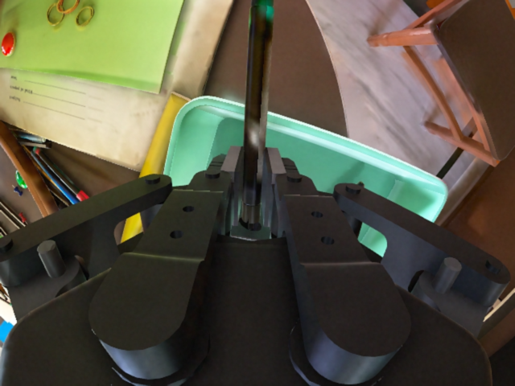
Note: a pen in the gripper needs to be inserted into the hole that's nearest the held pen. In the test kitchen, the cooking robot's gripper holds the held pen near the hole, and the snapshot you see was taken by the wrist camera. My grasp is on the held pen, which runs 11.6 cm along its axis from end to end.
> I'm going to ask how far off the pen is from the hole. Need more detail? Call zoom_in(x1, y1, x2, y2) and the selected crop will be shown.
zoom_in(210, 160, 320, 270)
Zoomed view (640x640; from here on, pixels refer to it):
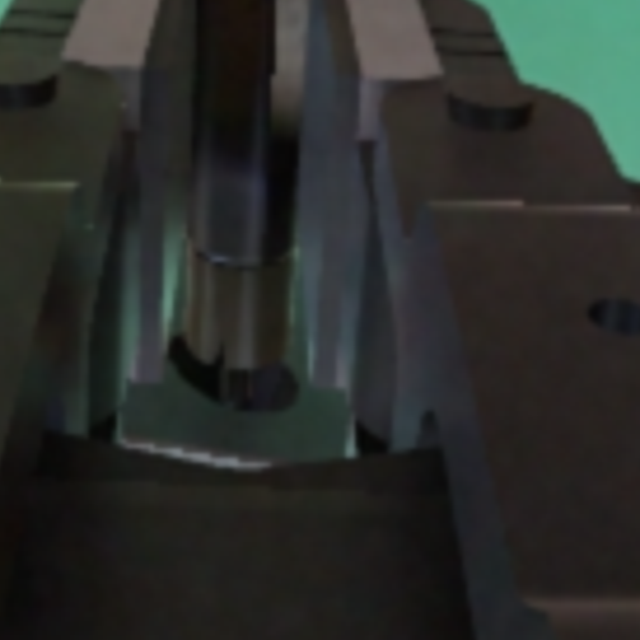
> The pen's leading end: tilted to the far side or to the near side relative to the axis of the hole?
Far side
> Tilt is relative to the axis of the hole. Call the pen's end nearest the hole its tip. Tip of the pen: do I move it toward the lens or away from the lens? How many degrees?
Toward the lens, 5°
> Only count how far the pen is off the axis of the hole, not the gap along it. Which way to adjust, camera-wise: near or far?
Far.
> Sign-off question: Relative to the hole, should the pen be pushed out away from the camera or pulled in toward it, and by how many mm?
Out away from the camera, 6.8 mm
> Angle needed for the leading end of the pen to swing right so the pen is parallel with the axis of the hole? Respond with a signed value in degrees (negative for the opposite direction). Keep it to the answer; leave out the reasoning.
-15
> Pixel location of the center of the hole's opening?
[233, 370]
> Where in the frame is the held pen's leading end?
[234, 405]
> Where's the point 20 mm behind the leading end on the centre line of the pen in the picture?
[244, 218]
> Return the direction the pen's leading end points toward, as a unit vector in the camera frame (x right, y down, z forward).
[-0.05, 0.88, 0.47]
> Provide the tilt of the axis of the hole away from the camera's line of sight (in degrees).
58
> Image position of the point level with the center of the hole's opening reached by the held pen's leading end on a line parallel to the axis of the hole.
[232, 411]
